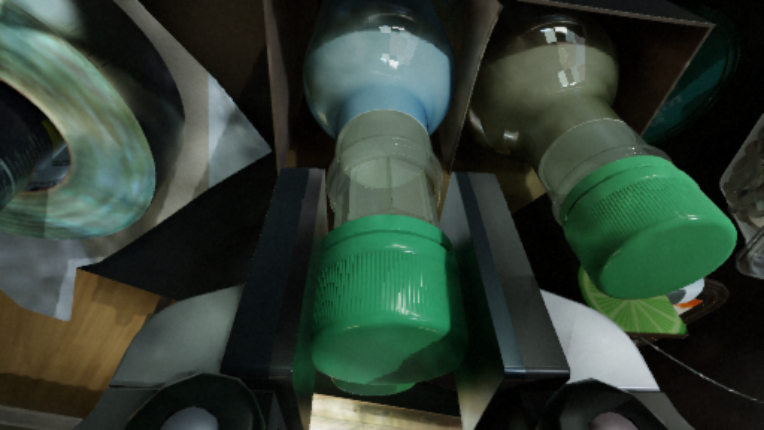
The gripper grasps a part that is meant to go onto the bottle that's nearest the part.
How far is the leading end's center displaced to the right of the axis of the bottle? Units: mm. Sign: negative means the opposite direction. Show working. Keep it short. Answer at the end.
Leading end at x=385, y=259, bottle at x=388, y=247
Gap along the axis ≈ 2.6 mm
Pushed straight on, it lands at x=384, y=248
Its miss has a component of 3.4 px to the left
Scale that way ≈ 5.32 px/mm
Offset = 3.4 / 5.32 = 0.6 mm
Answer: -0.6

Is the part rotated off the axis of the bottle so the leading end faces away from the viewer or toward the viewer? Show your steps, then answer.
If it were straight, the part would be seen about 51° from end-on
It's seen about 55° from end-on
Its back end leans 55 - 51 = 4° away from the viewer, so its leading end points toward the viewer
Answer: Toward

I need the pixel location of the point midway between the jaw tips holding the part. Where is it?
x=385, y=209

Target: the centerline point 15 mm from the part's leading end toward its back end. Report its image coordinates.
x=387, y=338

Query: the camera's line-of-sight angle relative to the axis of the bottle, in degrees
49°

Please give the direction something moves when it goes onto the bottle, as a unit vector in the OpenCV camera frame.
[-0.03, -0.70, 0.72]

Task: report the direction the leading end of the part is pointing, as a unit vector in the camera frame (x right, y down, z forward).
[-0.01, -0.74, 0.67]
